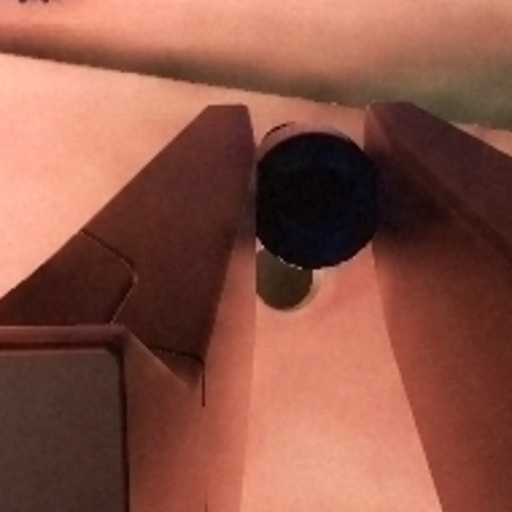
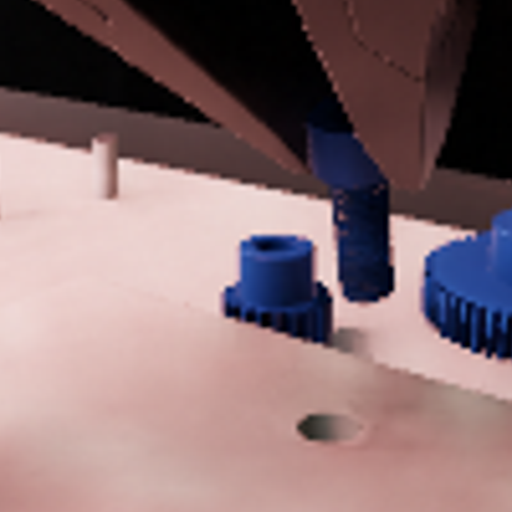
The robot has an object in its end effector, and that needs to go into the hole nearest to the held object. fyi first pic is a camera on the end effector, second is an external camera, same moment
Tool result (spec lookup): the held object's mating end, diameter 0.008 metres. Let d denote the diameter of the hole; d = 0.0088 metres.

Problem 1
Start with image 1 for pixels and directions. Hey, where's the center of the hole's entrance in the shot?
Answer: (286,273)
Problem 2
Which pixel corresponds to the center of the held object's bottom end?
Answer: (291,156)
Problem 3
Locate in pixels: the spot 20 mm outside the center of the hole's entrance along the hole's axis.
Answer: (297,269)
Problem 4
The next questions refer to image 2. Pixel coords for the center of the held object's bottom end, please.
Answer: (367,288)
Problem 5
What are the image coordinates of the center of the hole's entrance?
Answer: (329,426)
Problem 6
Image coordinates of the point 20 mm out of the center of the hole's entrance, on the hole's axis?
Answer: (329,293)
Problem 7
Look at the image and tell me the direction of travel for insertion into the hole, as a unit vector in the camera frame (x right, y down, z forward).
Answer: [-0.07, 0.94, 0.33]
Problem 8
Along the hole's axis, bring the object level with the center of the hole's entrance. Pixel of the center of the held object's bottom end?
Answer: (365,390)
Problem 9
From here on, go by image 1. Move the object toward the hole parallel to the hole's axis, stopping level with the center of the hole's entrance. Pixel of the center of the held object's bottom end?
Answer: (283,172)
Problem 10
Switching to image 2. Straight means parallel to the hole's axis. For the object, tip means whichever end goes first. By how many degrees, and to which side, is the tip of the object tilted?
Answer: 6° to the right
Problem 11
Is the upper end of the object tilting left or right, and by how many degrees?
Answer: Left, 6 degrees
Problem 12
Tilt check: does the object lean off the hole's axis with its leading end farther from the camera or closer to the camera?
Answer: Farther
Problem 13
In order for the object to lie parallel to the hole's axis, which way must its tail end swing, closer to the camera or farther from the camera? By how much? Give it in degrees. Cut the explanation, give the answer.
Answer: Farther, 14 degrees
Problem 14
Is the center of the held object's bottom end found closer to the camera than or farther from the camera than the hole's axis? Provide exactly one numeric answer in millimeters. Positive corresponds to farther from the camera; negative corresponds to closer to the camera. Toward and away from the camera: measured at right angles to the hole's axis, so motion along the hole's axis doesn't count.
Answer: 11.5
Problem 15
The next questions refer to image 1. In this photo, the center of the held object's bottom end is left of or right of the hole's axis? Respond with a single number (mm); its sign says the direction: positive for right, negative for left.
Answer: -0.2
